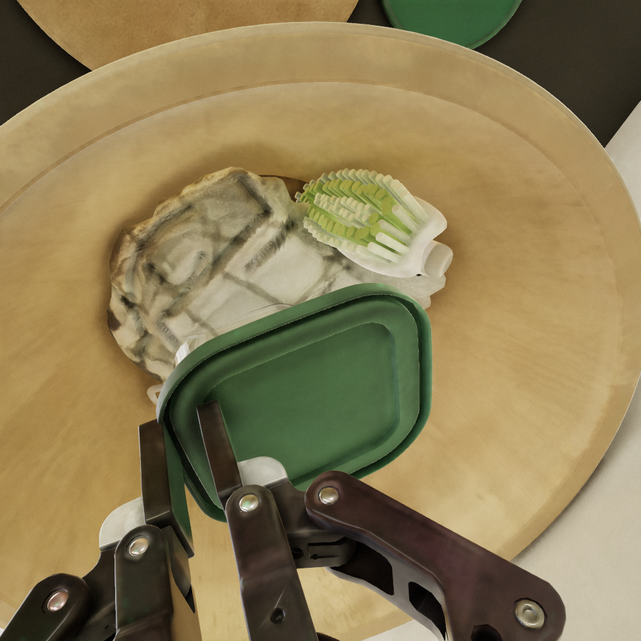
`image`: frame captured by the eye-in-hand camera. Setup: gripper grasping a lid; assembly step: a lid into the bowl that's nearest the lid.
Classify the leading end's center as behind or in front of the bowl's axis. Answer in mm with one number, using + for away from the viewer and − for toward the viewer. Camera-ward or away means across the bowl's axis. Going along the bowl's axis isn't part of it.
-34
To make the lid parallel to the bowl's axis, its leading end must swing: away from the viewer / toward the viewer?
Away
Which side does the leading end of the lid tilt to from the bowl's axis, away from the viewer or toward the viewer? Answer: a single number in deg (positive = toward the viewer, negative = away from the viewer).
+9
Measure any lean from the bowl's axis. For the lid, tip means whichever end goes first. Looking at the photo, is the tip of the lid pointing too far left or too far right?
It's pointing too far left.
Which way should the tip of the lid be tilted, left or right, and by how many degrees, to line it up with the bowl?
Right, 8 degrees
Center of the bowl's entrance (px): [318, 446]
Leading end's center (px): [307, 409]
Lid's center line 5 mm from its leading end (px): [312, 418]
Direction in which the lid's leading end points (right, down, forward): [-0.39, -0.57, 0.72]
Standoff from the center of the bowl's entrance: 13 mm
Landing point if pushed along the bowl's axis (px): [299, 386]
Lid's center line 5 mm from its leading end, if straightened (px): [310, 418]
